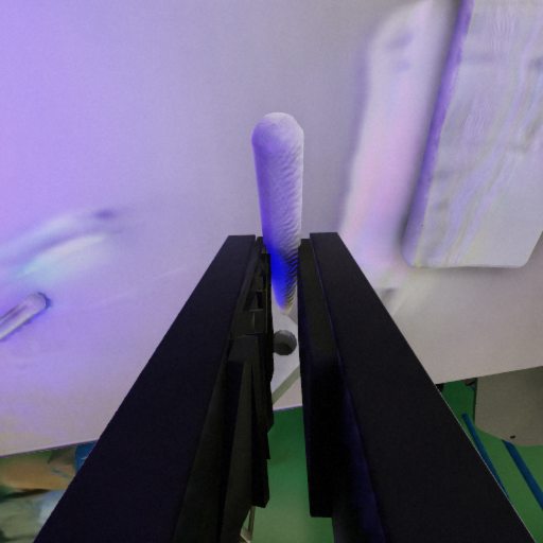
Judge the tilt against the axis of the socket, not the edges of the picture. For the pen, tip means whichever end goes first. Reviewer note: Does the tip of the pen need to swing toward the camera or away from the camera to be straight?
The tip needs to swing 3.9° away from the camera.

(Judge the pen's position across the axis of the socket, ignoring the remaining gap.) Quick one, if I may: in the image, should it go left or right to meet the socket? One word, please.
right

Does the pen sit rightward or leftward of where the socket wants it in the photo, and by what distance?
Leftward, 1 mm

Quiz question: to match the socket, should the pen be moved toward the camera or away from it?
Toward it

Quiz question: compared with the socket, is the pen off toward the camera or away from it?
Away from it

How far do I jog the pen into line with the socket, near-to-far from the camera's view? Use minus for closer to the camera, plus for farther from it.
-5 mm

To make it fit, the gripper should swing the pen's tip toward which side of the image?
Left

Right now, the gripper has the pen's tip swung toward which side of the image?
Right

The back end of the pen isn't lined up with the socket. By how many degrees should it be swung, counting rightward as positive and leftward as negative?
+5.0°
